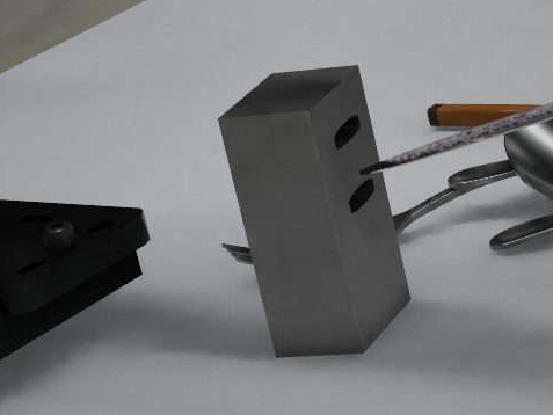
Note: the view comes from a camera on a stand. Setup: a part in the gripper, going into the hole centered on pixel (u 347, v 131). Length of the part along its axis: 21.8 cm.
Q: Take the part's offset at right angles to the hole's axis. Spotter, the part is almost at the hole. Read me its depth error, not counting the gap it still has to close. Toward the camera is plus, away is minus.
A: +6.1 mm
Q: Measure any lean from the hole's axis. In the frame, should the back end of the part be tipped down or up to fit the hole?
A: down
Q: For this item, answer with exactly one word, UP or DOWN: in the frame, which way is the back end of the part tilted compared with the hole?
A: UP
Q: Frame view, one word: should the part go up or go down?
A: up
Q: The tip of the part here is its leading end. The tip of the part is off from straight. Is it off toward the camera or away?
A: away
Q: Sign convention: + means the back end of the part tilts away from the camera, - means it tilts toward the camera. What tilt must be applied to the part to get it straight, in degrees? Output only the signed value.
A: +2
